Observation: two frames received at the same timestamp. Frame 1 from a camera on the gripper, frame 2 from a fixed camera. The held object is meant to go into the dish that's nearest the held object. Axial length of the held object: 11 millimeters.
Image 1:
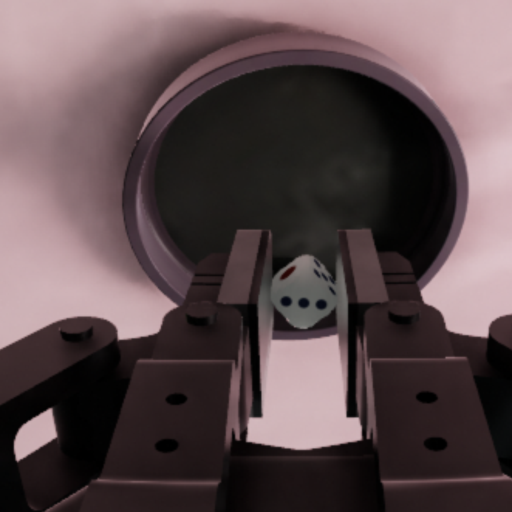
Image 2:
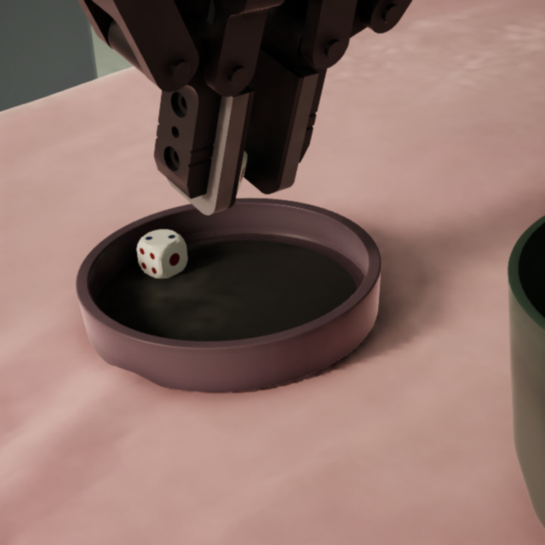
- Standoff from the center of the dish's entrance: 24 mm
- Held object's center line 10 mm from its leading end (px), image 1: (303, 301)
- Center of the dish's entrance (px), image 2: (228, 265)
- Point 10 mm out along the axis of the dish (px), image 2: (225, 233)
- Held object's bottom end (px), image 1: (304, 280)
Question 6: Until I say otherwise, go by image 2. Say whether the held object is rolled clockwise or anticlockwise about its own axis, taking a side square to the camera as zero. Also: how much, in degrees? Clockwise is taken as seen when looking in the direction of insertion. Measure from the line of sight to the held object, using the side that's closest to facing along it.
Clockwise, 7.7°
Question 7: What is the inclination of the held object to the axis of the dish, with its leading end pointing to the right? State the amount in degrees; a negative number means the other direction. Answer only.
-13.1
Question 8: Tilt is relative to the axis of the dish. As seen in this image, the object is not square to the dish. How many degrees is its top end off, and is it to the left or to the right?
13.1 degrees, to the right
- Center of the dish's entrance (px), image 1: (297, 213)
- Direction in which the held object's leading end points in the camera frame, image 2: [-0.17, 0.78, 0.60]
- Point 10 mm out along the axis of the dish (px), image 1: (301, 239)
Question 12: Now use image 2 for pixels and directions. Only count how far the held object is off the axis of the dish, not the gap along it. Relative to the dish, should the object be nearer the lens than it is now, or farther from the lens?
Nearer
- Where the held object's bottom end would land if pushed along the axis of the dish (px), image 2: (226, 264)
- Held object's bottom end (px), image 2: (219, 186)
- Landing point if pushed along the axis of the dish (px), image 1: (297, 216)
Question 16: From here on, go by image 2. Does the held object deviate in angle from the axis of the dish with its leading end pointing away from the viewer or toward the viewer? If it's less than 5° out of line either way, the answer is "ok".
Away
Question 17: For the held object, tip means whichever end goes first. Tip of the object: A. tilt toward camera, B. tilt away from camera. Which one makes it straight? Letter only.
A
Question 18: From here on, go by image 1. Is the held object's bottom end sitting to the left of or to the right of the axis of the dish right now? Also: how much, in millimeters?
0 mm
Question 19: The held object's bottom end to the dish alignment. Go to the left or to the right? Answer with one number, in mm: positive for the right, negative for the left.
0
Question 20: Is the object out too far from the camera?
Yes
